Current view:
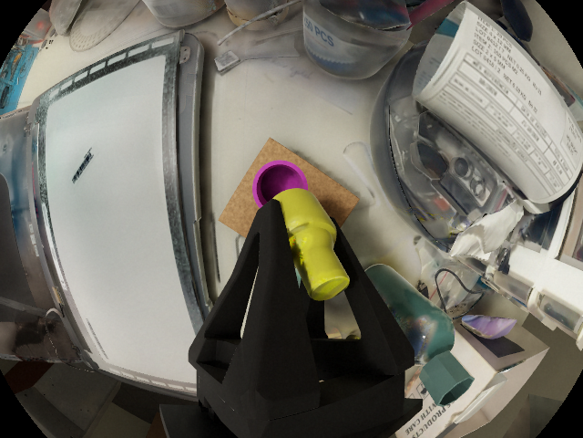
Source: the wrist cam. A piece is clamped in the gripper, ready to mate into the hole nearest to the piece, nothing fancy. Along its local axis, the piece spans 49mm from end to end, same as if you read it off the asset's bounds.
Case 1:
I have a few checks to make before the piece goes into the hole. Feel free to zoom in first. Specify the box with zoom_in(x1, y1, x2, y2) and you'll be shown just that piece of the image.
zoom_in(210, 140, 400, 330)
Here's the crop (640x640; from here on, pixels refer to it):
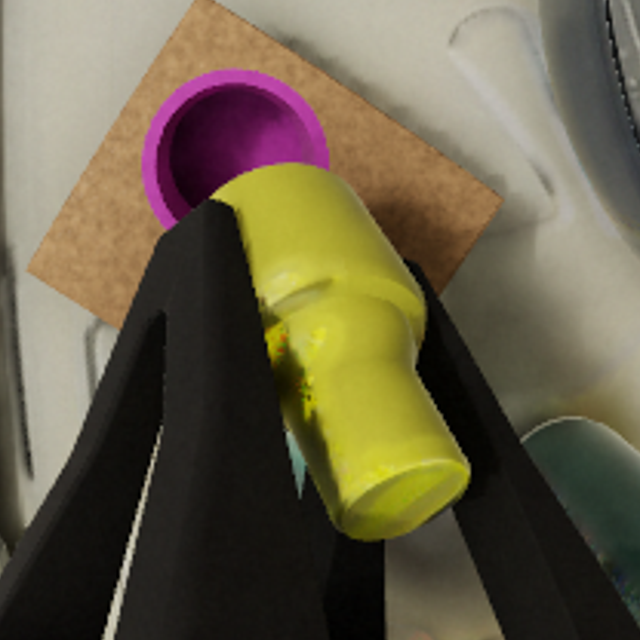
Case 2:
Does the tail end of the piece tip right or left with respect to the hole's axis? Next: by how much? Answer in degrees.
right, 14 deg
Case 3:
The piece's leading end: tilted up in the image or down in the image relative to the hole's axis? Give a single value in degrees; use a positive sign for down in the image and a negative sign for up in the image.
-26
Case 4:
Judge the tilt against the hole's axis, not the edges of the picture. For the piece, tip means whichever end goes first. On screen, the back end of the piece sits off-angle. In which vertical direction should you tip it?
Up
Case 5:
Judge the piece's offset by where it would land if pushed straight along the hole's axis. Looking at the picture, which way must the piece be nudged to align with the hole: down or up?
Up
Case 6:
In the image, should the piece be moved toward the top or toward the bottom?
Top
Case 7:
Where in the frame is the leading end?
[272, 243]
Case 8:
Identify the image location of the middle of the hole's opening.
[234, 165]
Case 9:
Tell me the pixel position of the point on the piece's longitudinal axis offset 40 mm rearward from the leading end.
[374, 445]
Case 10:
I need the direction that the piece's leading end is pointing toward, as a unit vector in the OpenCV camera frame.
[-0.29, -0.59, 0.76]
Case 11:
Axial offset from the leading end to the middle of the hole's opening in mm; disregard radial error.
Can't tell exactly from nearly end-on: roughly 14 to 29 mm. A side view would help.
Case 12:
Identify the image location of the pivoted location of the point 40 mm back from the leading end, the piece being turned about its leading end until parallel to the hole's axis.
[292, 310]
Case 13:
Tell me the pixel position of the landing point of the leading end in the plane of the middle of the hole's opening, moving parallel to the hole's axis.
[266, 220]
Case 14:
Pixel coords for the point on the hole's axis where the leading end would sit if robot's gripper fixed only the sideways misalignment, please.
[233, 176]
